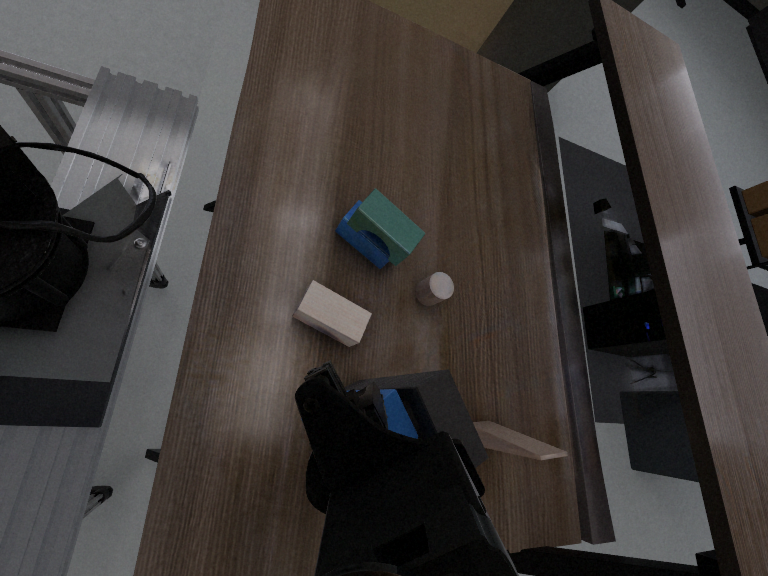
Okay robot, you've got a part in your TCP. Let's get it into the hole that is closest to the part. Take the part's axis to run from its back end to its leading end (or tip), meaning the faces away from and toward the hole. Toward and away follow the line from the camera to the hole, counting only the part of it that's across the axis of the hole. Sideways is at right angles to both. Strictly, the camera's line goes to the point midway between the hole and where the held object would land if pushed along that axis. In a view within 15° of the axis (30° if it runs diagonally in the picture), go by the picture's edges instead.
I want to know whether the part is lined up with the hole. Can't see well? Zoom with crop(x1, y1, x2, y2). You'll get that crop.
crop(280, 310, 490, 520)
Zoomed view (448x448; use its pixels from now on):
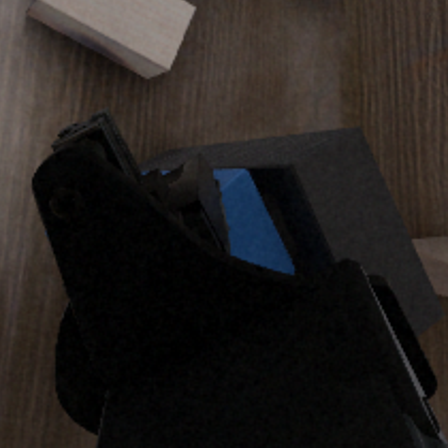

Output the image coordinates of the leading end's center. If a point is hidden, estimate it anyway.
(199, 215)

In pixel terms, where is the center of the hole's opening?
(246, 245)

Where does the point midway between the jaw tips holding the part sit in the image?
(197, 253)

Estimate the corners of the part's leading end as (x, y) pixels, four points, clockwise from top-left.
(120, 170), (247, 166), (298, 271), (162, 254)

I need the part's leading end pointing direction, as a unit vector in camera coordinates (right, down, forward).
[0.67, -0.36, 0.65]

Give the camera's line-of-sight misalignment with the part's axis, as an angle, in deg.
62

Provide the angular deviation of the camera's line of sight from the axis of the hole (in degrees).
70

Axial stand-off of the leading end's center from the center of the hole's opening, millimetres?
11.9 mm

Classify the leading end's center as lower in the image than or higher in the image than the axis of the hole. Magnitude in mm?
13.3 mm higher

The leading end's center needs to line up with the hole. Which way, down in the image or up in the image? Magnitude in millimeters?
13.3 mm down

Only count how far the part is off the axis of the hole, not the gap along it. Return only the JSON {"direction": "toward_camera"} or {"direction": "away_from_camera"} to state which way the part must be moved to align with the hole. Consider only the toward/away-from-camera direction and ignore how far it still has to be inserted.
{"direction": "away_from_camera"}

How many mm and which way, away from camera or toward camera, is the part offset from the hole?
10.4 mm toward the camera.

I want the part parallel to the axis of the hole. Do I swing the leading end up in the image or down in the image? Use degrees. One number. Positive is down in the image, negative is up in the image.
10

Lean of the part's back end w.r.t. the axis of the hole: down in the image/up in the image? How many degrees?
10° down

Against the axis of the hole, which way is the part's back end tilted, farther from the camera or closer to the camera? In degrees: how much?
11° closer

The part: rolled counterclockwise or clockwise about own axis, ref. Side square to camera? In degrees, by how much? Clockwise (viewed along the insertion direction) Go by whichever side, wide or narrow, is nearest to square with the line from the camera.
23° clockwise

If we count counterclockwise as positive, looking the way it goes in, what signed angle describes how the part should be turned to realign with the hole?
7°

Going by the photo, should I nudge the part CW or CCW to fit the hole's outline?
Nudge it 7° CCW.
